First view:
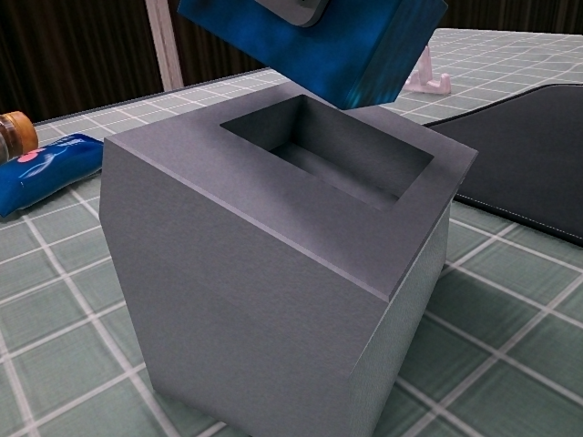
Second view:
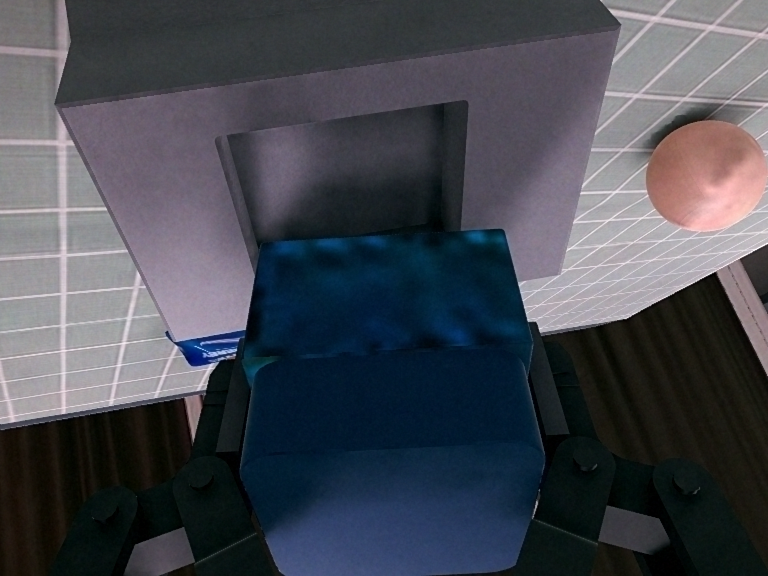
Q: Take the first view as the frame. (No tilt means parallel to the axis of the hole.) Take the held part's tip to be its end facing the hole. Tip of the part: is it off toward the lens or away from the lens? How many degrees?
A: Toward the lens, 6.4°
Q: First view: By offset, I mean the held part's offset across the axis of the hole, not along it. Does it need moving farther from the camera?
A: No.
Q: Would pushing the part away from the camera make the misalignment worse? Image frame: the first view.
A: Yes
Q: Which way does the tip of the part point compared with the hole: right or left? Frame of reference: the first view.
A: Left
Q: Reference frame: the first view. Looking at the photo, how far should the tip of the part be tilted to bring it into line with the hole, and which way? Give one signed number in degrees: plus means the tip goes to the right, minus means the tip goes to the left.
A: 8.0°
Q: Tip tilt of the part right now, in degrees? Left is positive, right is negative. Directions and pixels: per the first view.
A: +8.0°
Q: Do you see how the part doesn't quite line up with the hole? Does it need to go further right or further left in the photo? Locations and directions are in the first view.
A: It needs to go further right.
